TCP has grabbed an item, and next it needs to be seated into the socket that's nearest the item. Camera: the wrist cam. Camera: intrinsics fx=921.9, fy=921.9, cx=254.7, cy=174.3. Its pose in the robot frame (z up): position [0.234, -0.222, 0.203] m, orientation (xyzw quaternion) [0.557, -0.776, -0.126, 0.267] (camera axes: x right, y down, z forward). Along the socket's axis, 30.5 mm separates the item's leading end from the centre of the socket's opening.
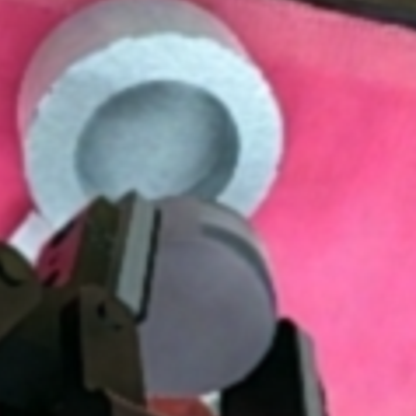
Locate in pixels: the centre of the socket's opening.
(158, 156)

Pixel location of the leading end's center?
(180, 274)

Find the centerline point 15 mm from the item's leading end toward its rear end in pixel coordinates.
(183, 310)

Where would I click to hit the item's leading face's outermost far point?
(205, 344)

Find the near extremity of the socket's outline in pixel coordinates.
(132, 85)

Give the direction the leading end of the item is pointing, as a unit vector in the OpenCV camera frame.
[-0.11, -0.41, 0.91]

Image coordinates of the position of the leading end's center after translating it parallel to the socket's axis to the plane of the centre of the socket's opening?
(155, 202)

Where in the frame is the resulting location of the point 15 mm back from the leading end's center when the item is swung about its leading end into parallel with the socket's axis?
(195, 316)

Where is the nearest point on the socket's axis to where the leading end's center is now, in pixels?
(185, 224)

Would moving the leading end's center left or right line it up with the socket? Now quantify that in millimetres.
4.8 mm right

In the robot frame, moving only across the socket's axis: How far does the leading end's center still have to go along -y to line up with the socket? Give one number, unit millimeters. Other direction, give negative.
+4.8

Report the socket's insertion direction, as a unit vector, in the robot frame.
[0.00, 0.00, -1.00]

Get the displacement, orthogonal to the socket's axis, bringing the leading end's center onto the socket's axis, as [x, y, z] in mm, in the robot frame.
[12.1, -4.8, 0.0]

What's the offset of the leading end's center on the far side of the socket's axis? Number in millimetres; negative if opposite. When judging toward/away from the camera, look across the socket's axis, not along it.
+12.1

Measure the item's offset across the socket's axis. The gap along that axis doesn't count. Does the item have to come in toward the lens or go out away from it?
in

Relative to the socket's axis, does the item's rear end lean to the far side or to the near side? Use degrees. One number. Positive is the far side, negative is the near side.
-8.7

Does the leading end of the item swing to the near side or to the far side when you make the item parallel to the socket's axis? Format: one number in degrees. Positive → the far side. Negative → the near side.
-8.7

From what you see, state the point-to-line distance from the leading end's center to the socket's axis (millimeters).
13.0
